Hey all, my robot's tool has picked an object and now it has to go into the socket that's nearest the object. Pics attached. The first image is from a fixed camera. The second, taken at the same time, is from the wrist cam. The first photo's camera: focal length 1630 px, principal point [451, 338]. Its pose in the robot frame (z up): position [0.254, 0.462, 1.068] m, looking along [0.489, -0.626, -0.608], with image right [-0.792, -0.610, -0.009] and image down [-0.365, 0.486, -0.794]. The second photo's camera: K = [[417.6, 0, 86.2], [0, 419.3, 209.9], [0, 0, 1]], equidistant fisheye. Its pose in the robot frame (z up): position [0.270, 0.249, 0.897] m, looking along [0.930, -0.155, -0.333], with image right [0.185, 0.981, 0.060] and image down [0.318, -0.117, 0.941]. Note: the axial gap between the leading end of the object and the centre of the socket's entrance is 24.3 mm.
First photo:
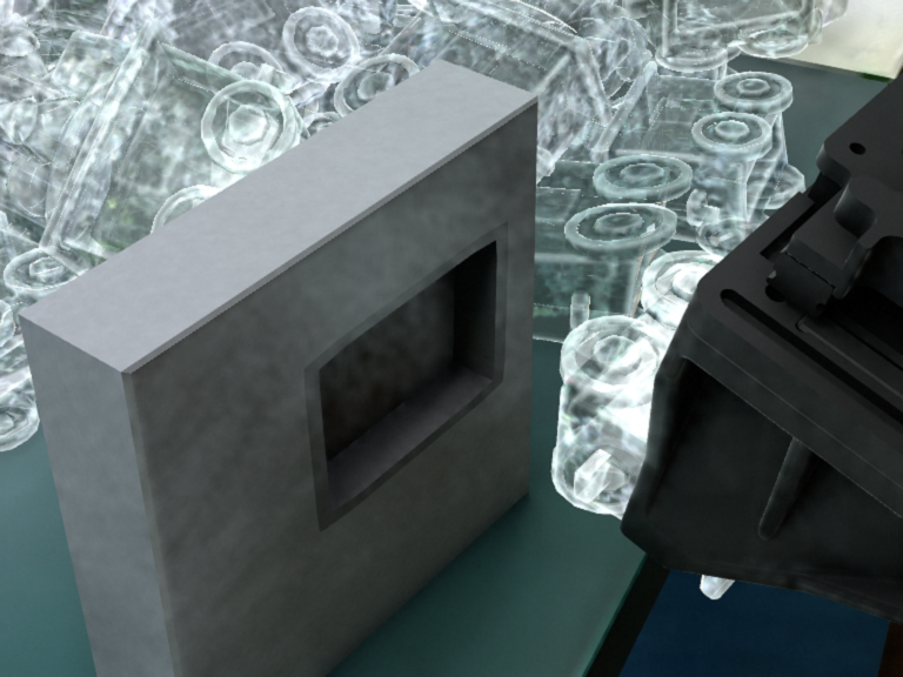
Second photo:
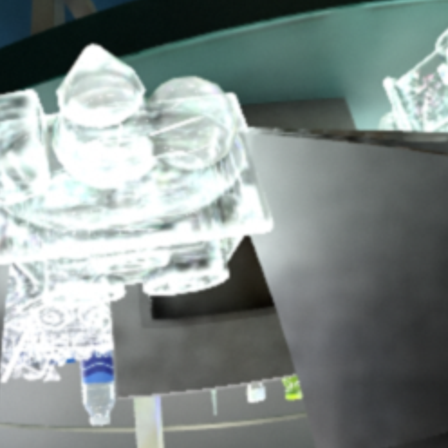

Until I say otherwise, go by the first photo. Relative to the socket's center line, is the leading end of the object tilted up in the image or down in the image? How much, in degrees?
Up, 3°
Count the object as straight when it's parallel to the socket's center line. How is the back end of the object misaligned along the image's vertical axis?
Tilted down
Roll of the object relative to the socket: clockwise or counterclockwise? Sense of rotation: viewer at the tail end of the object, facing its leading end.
Counterclockwise
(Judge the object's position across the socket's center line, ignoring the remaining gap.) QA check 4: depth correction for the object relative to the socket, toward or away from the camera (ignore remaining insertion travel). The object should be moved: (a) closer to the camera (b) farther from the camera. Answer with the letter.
a
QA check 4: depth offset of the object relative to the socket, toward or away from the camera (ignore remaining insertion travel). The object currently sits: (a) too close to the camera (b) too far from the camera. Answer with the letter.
b
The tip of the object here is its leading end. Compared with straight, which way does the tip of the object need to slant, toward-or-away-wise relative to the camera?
Away from the camera
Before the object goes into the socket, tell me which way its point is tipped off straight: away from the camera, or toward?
Toward
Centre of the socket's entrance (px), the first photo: [414, 374]
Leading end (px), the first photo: [604, 356]
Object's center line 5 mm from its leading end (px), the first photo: [625, 367]
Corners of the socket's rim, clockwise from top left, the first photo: [318, 366], [496, 235], [496, 380], [330, 517]
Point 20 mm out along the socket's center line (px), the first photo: [496, 414]
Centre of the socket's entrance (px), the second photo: [221, 259]
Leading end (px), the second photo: [130, 245]
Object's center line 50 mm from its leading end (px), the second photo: [108, 158]
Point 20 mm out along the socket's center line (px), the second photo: [230, 245]
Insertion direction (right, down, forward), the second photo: [0.17, 0.32, 0.93]
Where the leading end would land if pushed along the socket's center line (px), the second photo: [135, 262]
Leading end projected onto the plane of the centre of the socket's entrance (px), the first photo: [507, 311]
